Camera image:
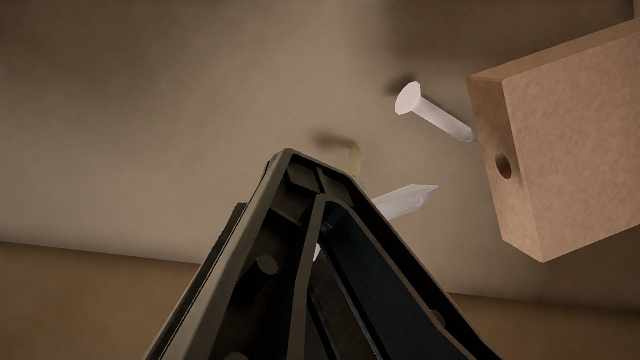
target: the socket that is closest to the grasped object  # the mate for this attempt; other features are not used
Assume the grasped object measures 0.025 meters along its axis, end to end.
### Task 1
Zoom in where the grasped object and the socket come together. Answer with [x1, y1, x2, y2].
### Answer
[350, 60, 540, 250]
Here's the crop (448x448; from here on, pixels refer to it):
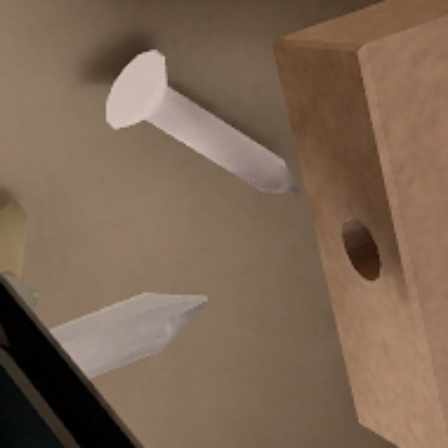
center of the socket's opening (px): (361, 249)
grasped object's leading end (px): (206, 300)
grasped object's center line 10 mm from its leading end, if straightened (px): (81, 347)
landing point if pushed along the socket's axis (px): (349, 247)

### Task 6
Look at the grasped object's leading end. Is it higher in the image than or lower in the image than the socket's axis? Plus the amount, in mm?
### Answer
higher, 0.4 mm

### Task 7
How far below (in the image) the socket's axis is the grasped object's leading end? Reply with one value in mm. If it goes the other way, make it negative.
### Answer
-0.4

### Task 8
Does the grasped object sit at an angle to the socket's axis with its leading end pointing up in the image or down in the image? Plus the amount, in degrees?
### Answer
up, 1°
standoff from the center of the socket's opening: 11.7 mm

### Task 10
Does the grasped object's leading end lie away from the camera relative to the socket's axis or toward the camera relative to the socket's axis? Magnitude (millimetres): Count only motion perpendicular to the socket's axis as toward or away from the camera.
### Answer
away, 1.8 mm

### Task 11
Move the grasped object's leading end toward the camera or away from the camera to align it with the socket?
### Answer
toward
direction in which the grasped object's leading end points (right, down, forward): [0.93, -0.35, 0.11]
